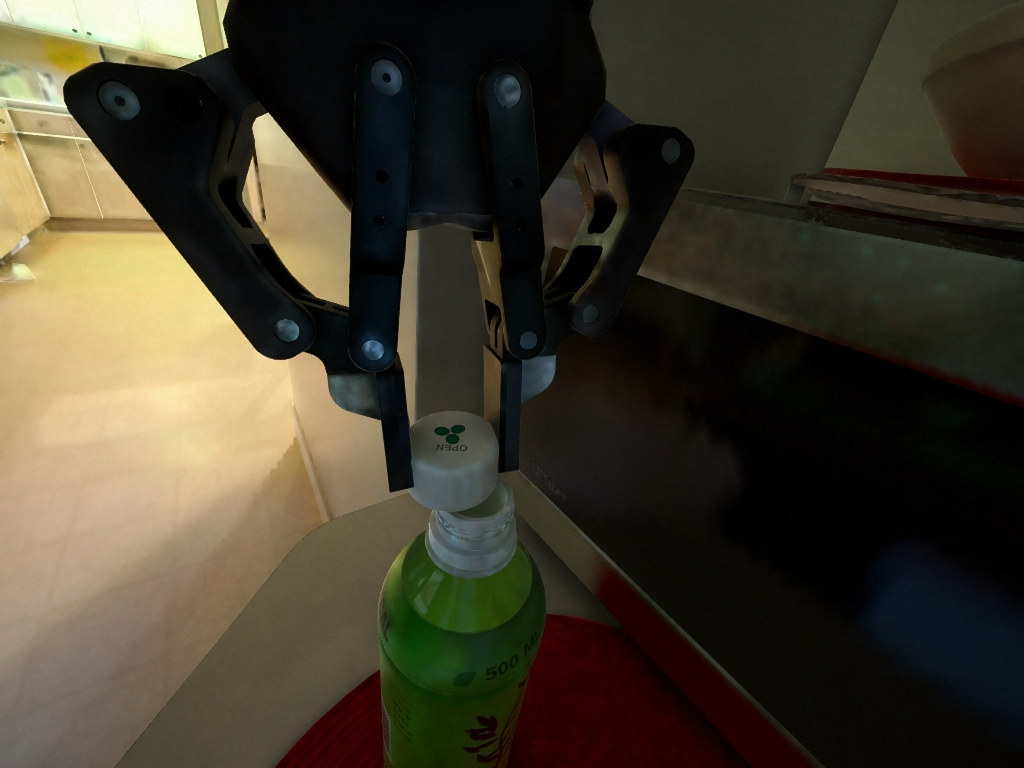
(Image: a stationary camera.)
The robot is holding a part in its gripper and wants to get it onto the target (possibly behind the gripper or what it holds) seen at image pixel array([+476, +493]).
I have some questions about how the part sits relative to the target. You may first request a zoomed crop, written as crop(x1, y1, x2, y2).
crop(350, 370, 550, 570)
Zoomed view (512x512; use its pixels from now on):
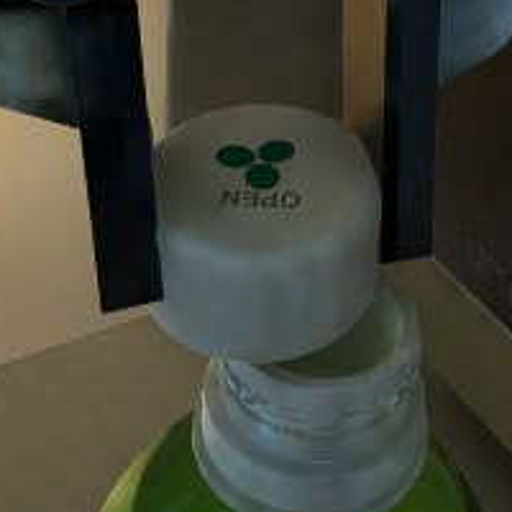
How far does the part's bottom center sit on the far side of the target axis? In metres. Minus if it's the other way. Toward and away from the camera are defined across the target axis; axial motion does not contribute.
0.003
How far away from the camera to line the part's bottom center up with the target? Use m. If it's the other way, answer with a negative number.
-0.003
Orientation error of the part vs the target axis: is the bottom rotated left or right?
Right
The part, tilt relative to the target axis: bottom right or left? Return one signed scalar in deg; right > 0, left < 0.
3
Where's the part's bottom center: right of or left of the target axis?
Left
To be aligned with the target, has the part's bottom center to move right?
Yes
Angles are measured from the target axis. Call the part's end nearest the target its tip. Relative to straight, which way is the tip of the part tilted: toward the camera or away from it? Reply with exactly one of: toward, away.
away
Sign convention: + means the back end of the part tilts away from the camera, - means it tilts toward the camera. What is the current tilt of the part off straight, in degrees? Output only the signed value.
-3
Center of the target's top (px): (324,315)
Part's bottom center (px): (261,275)
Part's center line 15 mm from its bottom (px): (261,187)
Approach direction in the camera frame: [-0.13, 0.87, 0.48]
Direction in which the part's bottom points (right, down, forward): [-0.08, 0.84, 0.53]
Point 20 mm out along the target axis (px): (338,193)
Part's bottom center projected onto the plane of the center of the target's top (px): (259,295)
